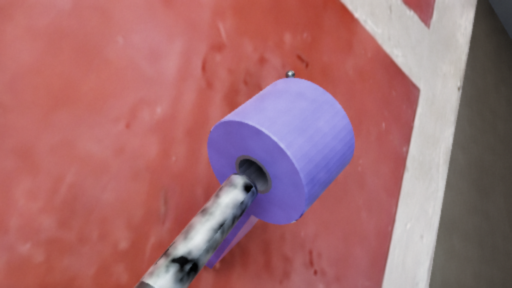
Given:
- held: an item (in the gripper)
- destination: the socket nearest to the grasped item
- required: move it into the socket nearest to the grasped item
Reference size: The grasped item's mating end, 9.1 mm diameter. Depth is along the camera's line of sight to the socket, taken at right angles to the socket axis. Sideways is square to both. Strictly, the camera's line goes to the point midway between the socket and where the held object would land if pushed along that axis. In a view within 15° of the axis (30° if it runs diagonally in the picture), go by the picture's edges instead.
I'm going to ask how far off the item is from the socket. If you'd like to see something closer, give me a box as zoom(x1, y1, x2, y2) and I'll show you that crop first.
zoom(120, 118, 290, 288)
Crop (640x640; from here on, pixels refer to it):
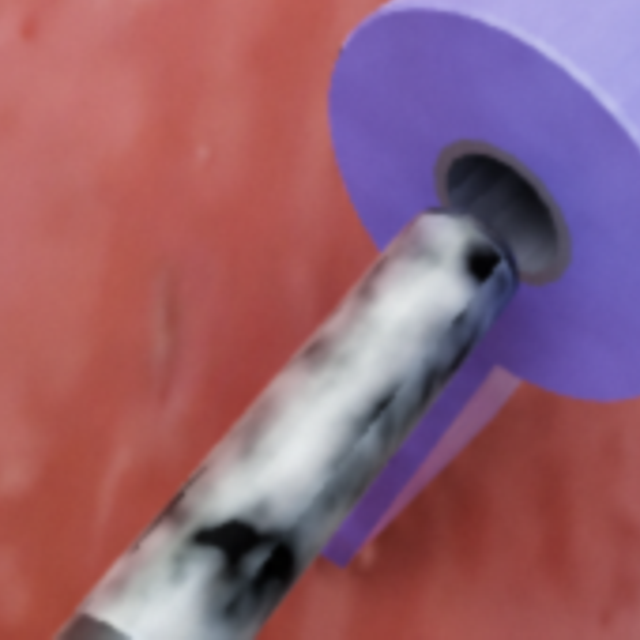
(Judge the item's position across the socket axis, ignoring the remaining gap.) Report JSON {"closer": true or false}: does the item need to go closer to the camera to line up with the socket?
{"closer": true}
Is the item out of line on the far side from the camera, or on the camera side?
On the far side from the camera, 1.5 mm.
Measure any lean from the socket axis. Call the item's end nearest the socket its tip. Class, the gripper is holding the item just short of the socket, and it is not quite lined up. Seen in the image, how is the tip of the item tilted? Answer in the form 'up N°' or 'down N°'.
up 7.5°
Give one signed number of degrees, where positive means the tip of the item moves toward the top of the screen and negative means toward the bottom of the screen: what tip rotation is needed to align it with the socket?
-7.5
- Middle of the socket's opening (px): (501, 213)
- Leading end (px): (472, 247)
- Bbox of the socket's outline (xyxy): [446, 153, 557, 271]
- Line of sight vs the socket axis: 55.2°
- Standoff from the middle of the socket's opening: 2.8 mm
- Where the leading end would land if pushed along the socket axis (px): (495, 225)
